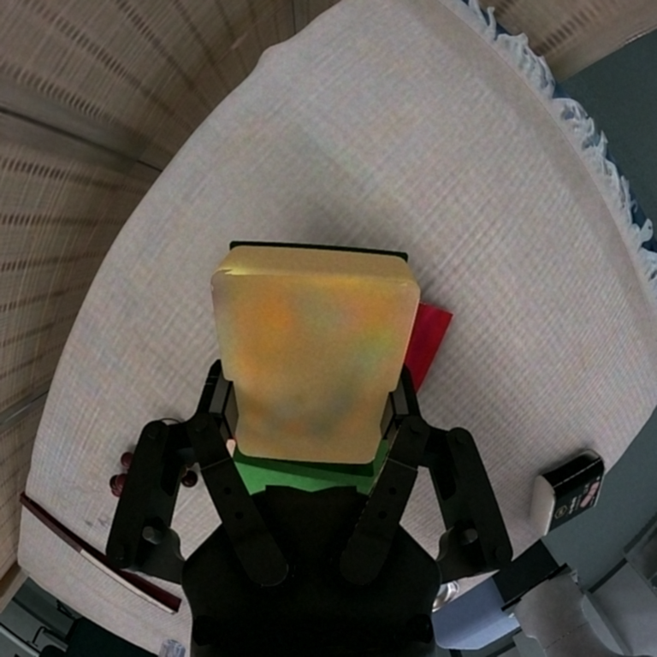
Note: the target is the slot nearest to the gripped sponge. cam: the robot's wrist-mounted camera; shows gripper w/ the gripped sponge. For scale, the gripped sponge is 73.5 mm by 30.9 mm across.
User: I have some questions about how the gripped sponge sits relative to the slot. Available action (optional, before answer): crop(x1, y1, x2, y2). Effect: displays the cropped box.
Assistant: crop(50, 247, 460, 657)
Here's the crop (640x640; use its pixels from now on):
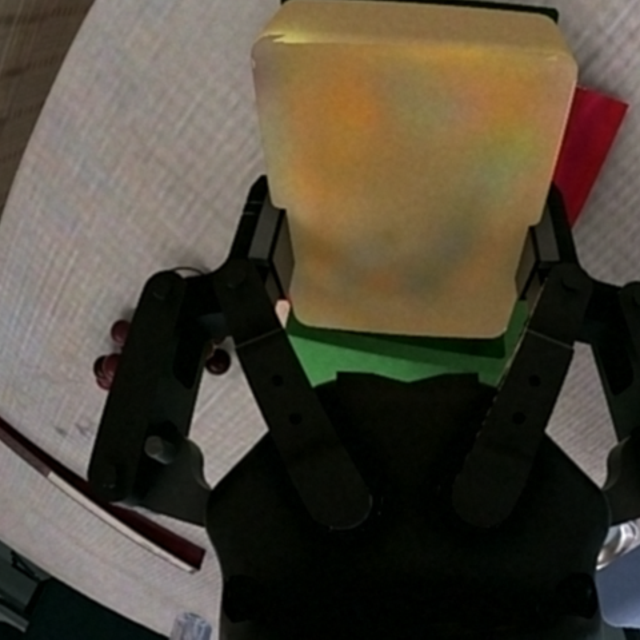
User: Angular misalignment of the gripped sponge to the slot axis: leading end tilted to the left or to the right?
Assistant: right
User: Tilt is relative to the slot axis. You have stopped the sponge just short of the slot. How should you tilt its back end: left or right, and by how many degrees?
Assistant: Right, 13°
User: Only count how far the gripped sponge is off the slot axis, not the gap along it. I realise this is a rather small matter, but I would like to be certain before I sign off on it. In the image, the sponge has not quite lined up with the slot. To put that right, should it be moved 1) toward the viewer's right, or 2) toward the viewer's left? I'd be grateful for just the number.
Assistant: 1
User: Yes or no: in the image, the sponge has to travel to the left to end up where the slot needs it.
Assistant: No
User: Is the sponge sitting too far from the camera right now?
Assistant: No
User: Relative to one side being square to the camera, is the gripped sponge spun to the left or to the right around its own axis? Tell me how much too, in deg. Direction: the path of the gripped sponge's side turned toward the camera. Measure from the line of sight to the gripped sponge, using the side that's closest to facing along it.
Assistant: left, 1°
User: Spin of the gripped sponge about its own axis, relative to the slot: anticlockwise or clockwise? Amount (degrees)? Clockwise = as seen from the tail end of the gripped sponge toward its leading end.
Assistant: clockwise, 1°
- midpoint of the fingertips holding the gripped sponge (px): (406, 180)
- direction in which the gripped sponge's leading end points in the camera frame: [-0.07, 0.83, 0.56]
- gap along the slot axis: 20 mm
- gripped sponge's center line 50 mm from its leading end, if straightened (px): (446, 208)
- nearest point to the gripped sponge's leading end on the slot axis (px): (433, 285)
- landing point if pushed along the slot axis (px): (388, 328)
